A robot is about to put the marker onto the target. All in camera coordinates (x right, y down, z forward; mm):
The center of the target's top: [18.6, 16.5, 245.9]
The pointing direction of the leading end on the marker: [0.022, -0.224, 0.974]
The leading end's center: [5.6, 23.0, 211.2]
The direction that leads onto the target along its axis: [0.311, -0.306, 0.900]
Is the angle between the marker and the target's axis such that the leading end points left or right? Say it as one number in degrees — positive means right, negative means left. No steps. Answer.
-17

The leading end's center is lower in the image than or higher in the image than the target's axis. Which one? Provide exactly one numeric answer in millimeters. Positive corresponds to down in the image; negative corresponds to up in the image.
-5

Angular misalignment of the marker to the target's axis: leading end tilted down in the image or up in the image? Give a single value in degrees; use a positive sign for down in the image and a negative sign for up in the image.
6

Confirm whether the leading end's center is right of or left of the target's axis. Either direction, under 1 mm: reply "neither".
Left
